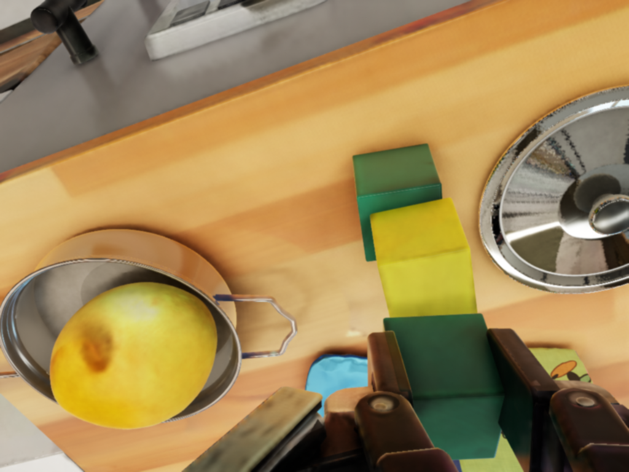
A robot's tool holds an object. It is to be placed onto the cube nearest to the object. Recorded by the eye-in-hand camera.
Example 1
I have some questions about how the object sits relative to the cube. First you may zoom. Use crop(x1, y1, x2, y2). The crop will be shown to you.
crop(250, 150, 560, 460)
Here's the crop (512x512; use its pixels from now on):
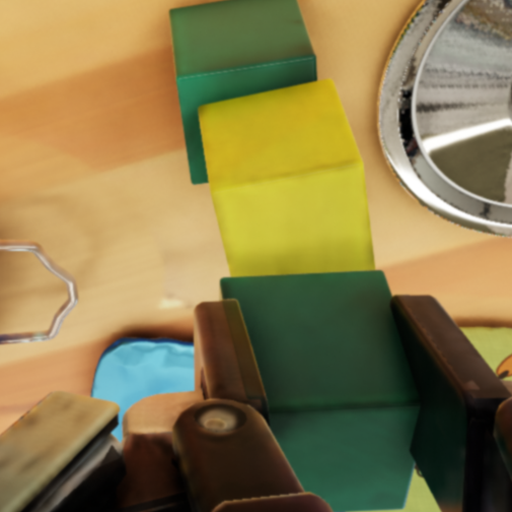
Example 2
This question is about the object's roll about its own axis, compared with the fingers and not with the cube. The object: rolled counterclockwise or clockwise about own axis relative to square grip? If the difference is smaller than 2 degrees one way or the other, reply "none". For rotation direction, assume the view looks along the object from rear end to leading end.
none
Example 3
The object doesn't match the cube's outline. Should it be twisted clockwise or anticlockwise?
anticlockwise
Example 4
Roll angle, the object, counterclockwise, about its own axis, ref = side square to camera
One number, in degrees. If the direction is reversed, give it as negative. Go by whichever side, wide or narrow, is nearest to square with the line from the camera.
-12.7
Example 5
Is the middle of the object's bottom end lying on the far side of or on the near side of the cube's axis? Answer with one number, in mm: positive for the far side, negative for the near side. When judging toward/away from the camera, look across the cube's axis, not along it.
6.7
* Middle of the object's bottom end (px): (295, 327)
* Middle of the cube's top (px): (297, 237)
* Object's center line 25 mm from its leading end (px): (322, 442)
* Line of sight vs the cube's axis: 43.7 degrees
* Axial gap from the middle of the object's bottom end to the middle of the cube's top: 16.2 mm
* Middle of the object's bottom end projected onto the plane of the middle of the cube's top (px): (282, 266)
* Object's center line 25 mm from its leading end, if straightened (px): (321, 442)
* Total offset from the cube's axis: 7.9 mm
